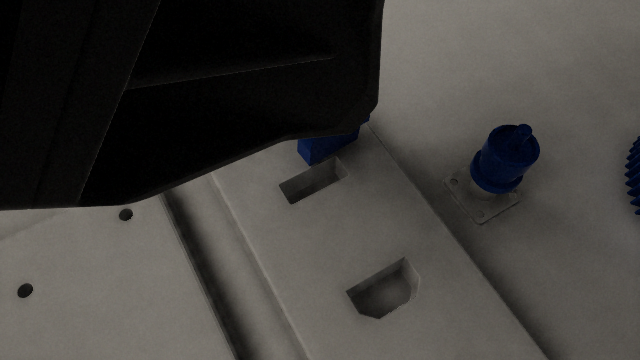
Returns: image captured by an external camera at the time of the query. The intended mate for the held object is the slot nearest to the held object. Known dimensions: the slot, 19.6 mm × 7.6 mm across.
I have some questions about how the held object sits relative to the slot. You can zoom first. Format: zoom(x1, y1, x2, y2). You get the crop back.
zoom(210, 30, 400, 220)
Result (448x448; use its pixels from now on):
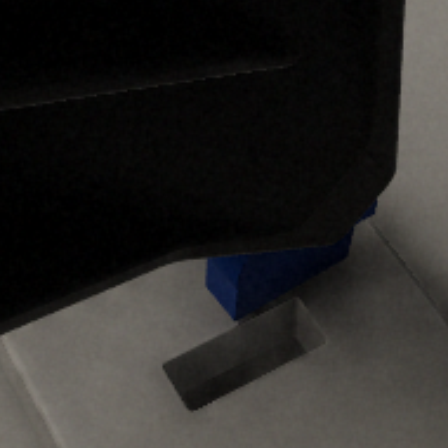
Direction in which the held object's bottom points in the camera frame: [-0.07, 0.51, 0.86]
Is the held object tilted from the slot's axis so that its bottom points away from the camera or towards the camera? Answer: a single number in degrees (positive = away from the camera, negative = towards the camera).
-2.9
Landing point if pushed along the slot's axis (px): (277, 274)
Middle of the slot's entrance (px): (245, 352)
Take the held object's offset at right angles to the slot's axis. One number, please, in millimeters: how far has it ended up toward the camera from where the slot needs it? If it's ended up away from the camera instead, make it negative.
-11.3 mm
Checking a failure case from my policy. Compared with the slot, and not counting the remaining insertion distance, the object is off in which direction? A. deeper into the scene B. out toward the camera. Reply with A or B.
A
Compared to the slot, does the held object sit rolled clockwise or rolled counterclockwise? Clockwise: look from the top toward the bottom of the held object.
Counterclockwise
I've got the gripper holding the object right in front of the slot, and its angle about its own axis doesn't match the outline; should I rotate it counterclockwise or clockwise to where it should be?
Rotate it 5.9° clockwise.
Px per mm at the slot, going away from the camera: 7.1
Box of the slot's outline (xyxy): [161, 295, 329, 413]
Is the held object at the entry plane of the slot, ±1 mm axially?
Yes
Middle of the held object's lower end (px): (277, 271)
